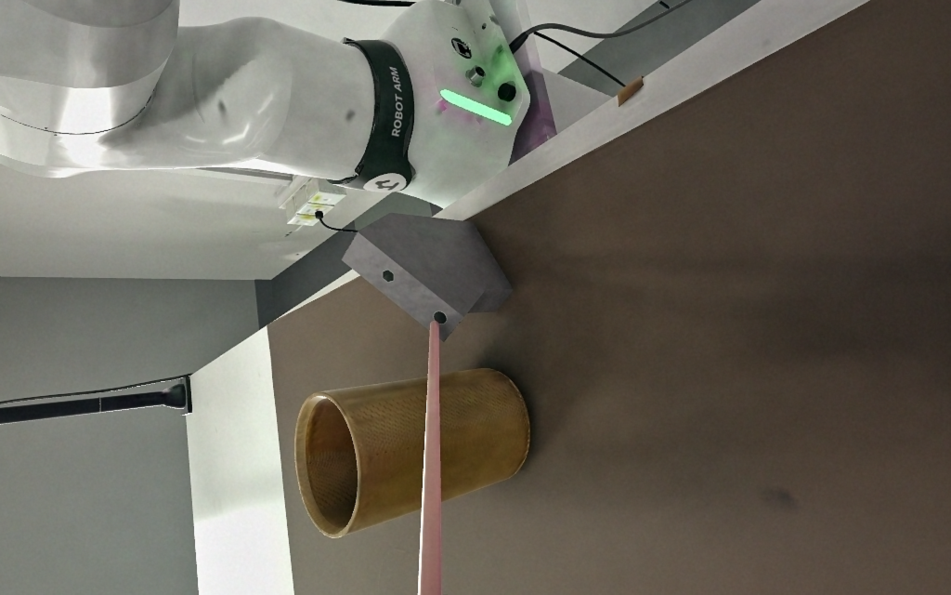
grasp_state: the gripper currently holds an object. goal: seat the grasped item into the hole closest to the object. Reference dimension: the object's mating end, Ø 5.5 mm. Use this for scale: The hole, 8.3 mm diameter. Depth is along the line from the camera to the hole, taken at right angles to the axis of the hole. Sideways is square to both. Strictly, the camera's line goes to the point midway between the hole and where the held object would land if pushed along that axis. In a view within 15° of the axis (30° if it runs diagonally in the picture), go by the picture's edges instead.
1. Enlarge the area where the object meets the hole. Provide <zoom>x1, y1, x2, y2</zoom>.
<zoom>370, 270, 470, 370</zoom>
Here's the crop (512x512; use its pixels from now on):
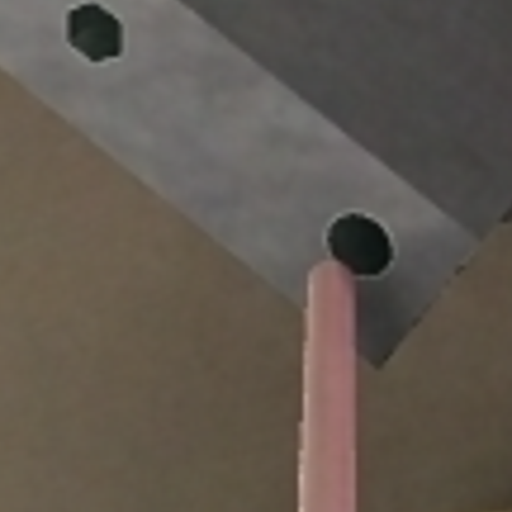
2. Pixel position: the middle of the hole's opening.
(359, 245)
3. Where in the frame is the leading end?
(330, 273)
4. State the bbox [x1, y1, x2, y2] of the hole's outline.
[327, 213, 392, 276]
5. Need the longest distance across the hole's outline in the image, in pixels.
70 px
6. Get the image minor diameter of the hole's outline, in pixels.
57 px
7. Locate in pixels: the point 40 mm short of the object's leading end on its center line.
(327, 463)
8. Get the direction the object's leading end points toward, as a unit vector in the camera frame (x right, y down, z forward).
[-0.06, -0.46, 0.89]
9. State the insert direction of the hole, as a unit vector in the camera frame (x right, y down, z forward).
[0.32, -0.40, 0.86]
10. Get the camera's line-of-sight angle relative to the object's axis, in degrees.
30°
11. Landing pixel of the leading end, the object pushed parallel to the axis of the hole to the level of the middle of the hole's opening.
(342, 260)
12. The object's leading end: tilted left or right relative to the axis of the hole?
left
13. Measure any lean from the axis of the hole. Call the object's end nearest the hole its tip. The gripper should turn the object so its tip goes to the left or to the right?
So the tip goes to the right.
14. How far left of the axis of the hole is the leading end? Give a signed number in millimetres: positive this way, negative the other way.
0
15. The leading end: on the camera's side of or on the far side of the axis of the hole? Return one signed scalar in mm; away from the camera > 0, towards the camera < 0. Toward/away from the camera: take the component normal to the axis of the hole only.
3
